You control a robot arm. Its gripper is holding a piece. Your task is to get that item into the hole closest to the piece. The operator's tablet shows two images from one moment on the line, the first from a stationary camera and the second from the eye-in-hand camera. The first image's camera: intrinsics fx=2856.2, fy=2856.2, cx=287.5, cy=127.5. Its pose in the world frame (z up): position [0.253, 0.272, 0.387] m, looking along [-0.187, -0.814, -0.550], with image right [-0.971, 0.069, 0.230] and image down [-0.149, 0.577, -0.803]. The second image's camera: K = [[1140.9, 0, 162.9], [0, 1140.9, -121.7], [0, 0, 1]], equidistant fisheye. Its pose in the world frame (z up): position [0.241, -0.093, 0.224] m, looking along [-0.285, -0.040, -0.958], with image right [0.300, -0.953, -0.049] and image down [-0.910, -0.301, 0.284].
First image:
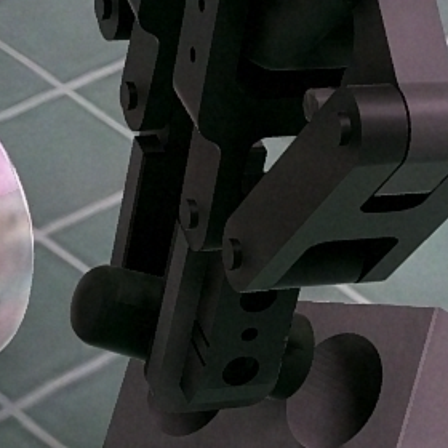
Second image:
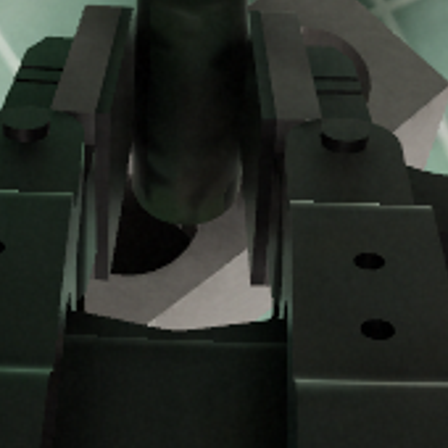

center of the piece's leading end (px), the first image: [285, 355]
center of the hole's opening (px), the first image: [333, 391]
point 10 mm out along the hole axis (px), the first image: [297, 372]
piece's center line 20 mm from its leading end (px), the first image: [195, 331]
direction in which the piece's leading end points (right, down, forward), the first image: [0.78, 0.26, 0.57]
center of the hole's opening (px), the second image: [129, 210]
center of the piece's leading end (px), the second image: [186, 182]
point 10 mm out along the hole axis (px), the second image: [125, 181]
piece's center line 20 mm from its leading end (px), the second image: [188, 93]
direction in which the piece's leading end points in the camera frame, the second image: [0.00, 0.80, 0.60]
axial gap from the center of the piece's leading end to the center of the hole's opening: 0.60 cm
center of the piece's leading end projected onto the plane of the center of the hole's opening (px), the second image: [186, 199]
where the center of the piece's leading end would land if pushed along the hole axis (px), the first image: [307, 367]
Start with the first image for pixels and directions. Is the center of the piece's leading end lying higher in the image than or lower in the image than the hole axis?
higher
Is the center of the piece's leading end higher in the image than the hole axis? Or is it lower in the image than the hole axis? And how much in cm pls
0.16 cm higher
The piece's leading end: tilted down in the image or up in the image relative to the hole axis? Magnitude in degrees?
10.3° up
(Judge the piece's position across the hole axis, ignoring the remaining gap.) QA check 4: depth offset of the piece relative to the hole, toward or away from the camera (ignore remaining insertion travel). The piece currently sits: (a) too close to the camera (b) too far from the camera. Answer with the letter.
b
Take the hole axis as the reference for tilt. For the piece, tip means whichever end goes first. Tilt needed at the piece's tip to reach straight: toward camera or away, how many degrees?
Away, 6.2°
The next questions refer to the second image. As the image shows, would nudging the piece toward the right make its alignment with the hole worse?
Yes
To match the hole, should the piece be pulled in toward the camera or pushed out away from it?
Pulled in
